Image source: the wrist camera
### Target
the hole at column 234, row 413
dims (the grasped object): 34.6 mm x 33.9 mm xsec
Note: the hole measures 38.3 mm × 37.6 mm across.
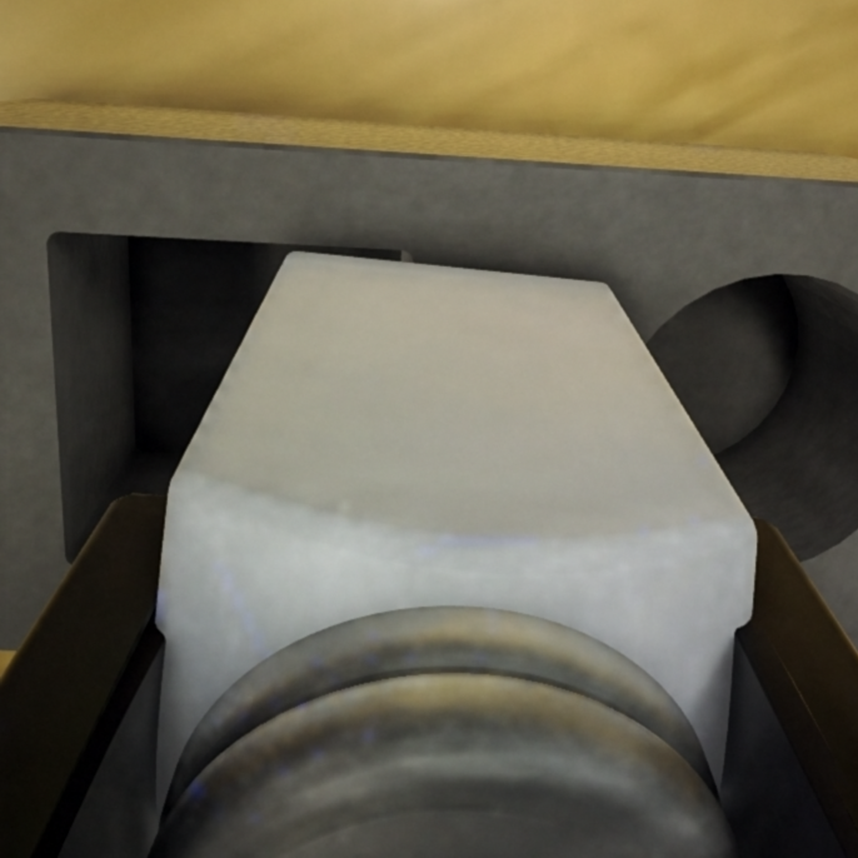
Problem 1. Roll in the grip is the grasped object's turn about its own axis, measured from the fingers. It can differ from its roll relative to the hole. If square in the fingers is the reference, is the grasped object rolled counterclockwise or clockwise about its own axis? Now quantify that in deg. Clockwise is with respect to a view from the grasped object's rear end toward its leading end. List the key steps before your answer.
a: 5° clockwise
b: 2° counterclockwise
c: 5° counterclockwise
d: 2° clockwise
Across its leading end, its midline runs from (278, 403) to (585, 429)
Square in the fingers, that would run from (278, 408) to (586, 424)
So it's rolled about 2° clockwise
Answer: d
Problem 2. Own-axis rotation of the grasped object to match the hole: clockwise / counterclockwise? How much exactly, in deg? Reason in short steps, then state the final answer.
Across its leading end, its midline runs from (278, 403) to (585, 429)
Matched to the hole, that would run from (278, 408) to (586, 424)
So it's rolled about 2° clockwise
Answer: 2° counterclockwise
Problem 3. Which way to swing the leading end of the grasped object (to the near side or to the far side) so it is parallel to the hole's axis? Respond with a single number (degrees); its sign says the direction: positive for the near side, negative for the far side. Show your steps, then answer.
Leading end at (434, 416)
50 mm back along its center line: (440, 741)
If it were straight, that would be at (483, 692)
The difference has a component of 52.7 px to the far side
At about 13.79 px/mm, that's 52.7 / 13.79 = 3.8 mm
Its rear end leans asin(3.8 / 50) = 4° that way, so its leading end points to the near side
Answer: -4
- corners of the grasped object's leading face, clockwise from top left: (286, 248), (611, 281), (562, 562), (272, 540)
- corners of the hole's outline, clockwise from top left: (45, 230), (413, 250), (397, 570), (65, 566)
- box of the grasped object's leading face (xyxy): [272, 248, 611, 562]
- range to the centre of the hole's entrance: 11.1 cm
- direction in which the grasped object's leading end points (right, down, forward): [-0.05, -0.37, 0.93]
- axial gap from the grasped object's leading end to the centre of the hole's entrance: 2.5 mm
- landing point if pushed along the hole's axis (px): (432, 408)
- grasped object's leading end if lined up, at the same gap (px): (231, 421)
